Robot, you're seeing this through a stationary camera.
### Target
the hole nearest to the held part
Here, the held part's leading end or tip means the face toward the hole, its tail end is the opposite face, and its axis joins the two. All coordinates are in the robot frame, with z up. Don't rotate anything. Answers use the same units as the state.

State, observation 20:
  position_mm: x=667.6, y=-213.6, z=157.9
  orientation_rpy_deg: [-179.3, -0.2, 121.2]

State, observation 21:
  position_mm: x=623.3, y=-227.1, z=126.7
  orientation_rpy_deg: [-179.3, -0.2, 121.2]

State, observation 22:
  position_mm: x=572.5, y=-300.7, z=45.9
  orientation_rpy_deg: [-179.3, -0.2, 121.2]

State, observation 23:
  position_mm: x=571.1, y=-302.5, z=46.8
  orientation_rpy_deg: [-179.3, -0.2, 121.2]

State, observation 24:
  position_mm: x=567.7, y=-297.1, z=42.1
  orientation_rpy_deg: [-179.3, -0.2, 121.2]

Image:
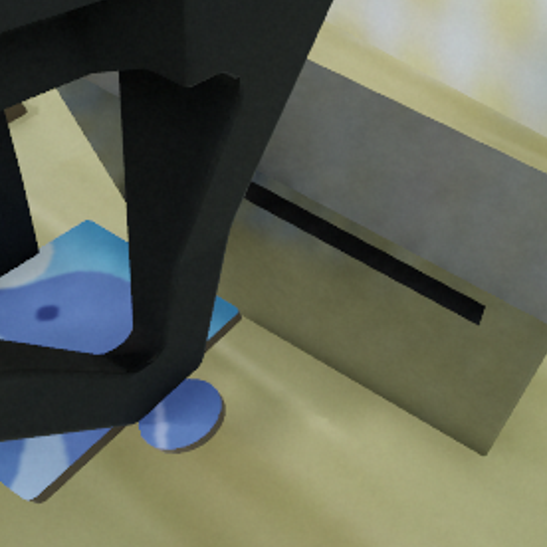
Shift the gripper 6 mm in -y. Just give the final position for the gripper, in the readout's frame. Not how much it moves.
x=567.7, y=-303.1, z=42.1
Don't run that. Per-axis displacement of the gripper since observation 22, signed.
x=-4.8, y=3.6, z=-3.8
